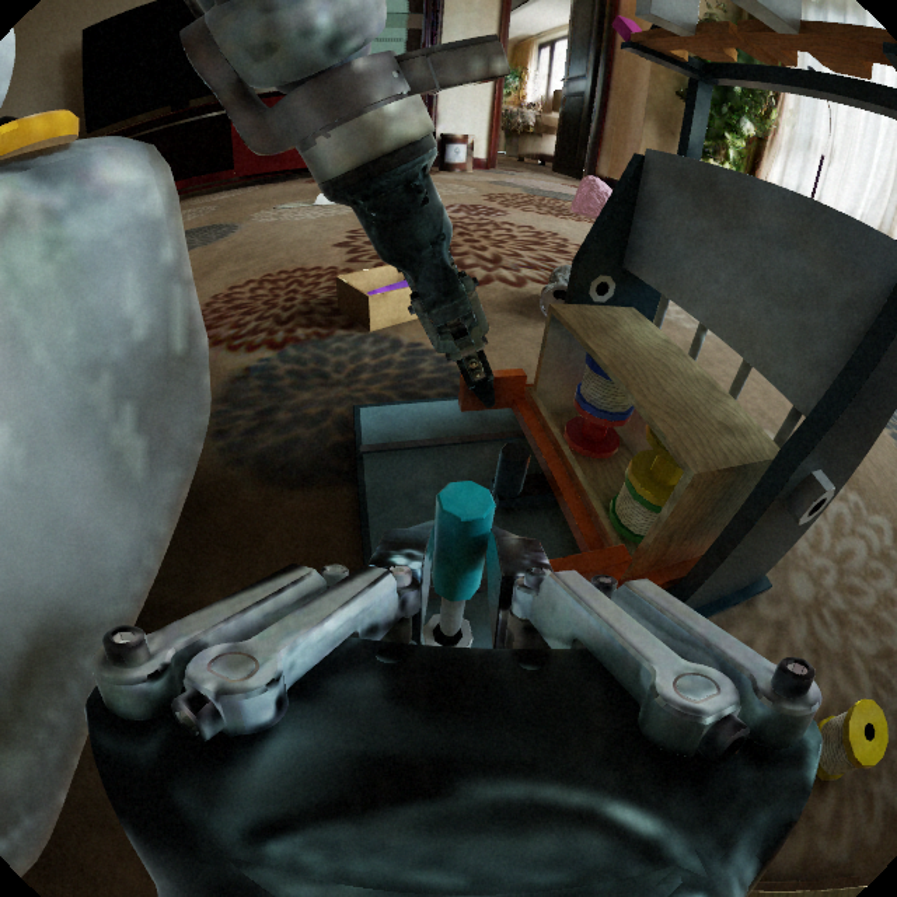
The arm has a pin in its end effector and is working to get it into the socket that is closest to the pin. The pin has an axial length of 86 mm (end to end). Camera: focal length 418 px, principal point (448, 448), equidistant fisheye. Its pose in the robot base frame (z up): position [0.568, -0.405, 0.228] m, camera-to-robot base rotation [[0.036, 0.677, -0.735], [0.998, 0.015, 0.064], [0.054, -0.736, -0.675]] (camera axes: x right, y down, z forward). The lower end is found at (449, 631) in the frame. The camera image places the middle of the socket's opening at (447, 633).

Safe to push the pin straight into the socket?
No. Swing the pin's upper end 5° nearer to the camera, pivoting on its lower end. Then slide it straight in.

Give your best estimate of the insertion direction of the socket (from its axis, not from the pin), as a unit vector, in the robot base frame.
[0.00, 0.00, -1.00]

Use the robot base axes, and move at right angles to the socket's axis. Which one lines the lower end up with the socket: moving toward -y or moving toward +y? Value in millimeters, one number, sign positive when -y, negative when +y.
0.7
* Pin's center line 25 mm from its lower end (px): (452, 603)
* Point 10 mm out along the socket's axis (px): (448, 625)
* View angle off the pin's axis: 28°
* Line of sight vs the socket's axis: 22°
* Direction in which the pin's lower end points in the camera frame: [-0.06, 0.79, 0.61]
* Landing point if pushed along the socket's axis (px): (449, 633)
